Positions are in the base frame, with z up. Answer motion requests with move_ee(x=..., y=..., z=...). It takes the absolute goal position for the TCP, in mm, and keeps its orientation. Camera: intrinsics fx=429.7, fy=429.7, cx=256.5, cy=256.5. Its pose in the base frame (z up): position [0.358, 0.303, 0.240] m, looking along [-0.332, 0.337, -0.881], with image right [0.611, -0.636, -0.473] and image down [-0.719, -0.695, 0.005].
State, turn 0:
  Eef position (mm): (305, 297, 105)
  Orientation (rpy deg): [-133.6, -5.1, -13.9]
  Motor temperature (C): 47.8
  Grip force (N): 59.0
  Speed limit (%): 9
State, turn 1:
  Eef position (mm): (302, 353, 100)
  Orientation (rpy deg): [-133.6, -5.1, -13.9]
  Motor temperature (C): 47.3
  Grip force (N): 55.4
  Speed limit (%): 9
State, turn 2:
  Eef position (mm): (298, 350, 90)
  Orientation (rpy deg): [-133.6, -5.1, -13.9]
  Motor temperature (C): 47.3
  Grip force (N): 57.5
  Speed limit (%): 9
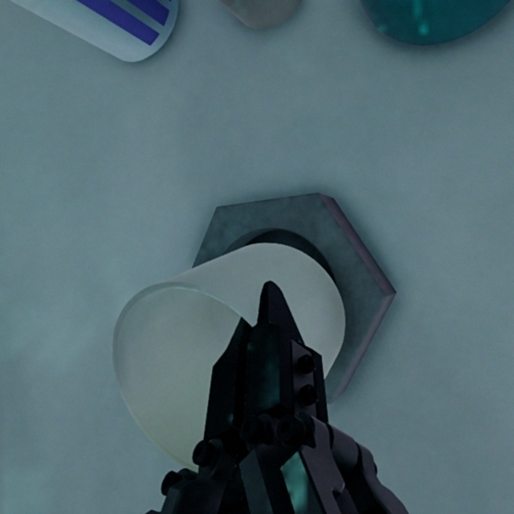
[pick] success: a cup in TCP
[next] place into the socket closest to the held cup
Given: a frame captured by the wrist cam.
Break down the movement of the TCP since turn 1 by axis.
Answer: (-4, -3, -10)

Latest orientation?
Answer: [-133.6, -5.1, -13.9]

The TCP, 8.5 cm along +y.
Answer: move_ee(x=298, y=435, z=90)

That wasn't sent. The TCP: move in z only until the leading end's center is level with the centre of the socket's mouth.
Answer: move_ee(x=298, y=350, z=80)
